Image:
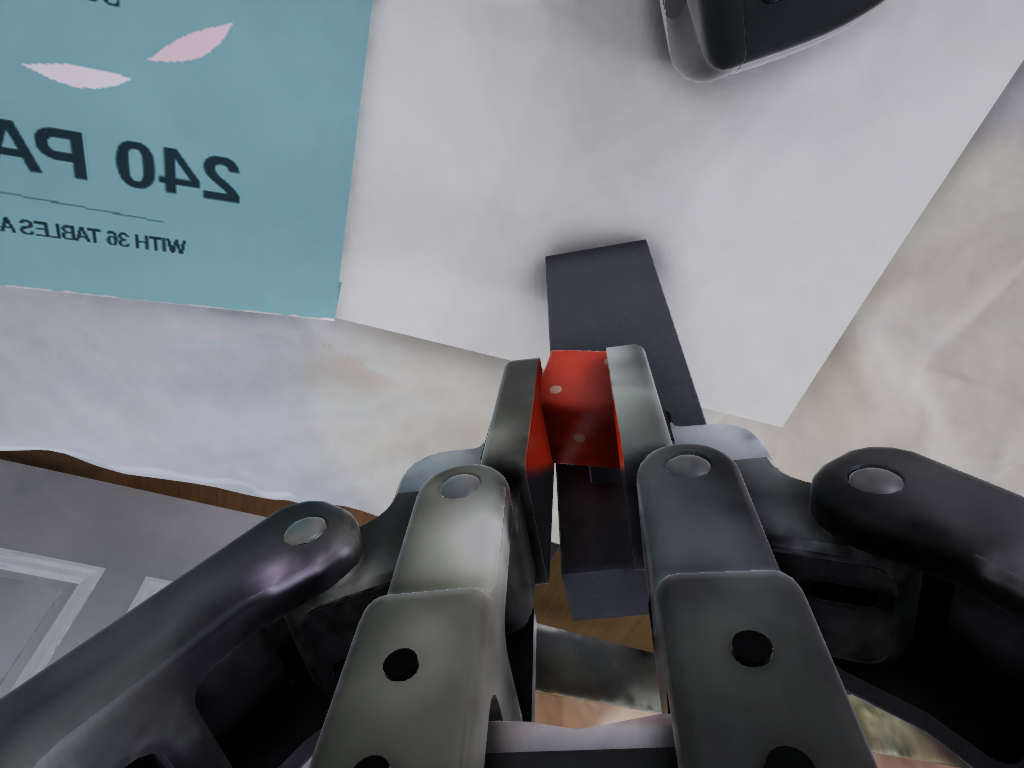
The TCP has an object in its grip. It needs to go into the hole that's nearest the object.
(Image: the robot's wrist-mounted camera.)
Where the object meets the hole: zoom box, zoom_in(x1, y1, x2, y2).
zoom_in(450, 290, 750, 590)
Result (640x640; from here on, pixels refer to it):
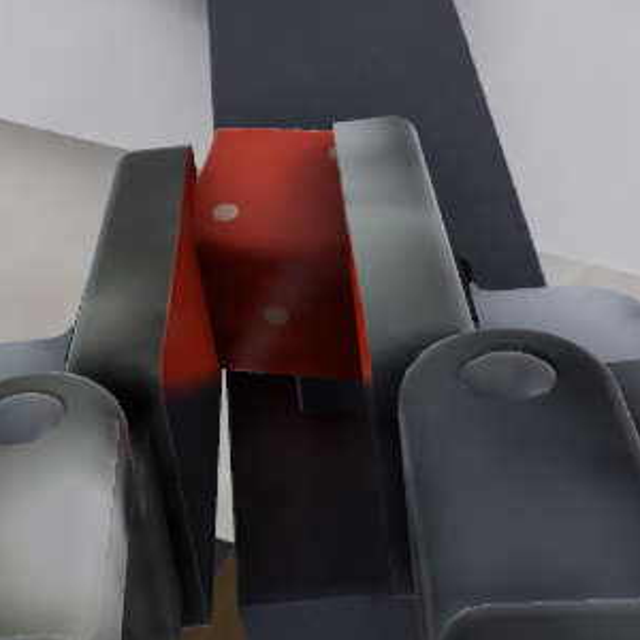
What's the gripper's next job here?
Roll the object 15° counterclockwise, as seen from its back end. Shift the object 8 mm right. Then slide it straight in.
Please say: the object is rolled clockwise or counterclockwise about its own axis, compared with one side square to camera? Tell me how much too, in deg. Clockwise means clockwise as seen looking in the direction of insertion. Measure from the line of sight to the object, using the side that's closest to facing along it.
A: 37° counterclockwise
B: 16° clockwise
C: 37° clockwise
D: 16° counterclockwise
B
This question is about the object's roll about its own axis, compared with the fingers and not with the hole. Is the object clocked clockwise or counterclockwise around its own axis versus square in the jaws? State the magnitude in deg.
14° clockwise
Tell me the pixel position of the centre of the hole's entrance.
(387, 332)
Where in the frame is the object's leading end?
(302, 315)
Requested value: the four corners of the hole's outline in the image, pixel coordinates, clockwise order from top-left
(284, 279), (468, 255), (505, 392), (299, 416)
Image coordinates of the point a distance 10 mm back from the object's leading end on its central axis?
(291, 235)
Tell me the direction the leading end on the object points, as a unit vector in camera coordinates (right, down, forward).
[0.17, 0.76, 0.63]
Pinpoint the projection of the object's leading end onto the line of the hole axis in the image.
(384, 300)
